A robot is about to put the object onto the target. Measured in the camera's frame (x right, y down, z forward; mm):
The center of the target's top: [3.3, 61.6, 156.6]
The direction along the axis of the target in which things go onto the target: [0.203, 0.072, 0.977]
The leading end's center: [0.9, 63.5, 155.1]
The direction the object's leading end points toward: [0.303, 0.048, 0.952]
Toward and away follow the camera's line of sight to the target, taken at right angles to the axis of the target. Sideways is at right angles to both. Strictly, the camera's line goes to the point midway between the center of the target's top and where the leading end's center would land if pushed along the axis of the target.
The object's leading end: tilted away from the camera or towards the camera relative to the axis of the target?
towards
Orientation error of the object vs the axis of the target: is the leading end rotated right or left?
right
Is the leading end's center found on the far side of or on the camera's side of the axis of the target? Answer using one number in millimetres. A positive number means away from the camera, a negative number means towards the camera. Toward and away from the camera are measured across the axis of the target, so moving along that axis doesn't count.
2.8
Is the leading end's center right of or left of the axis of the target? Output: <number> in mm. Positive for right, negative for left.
-0.8
